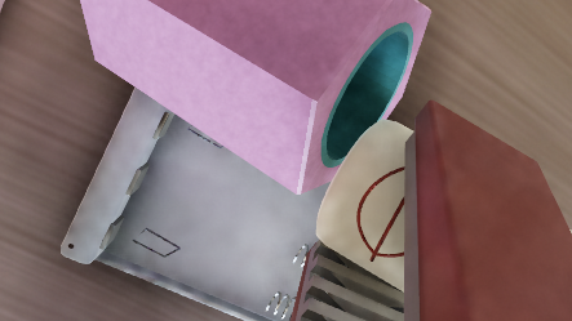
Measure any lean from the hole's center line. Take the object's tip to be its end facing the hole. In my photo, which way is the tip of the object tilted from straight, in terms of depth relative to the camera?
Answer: Toward the camera

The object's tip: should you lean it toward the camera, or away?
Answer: away

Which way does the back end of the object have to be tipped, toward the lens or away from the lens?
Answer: Toward the lens

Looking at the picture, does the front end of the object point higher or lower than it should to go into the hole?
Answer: lower

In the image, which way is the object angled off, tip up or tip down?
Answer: Tip down

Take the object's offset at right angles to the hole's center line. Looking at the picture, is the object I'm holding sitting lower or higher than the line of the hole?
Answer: lower

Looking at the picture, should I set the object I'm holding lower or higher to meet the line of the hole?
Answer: higher

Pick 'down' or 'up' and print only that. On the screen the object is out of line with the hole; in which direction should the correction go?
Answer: up
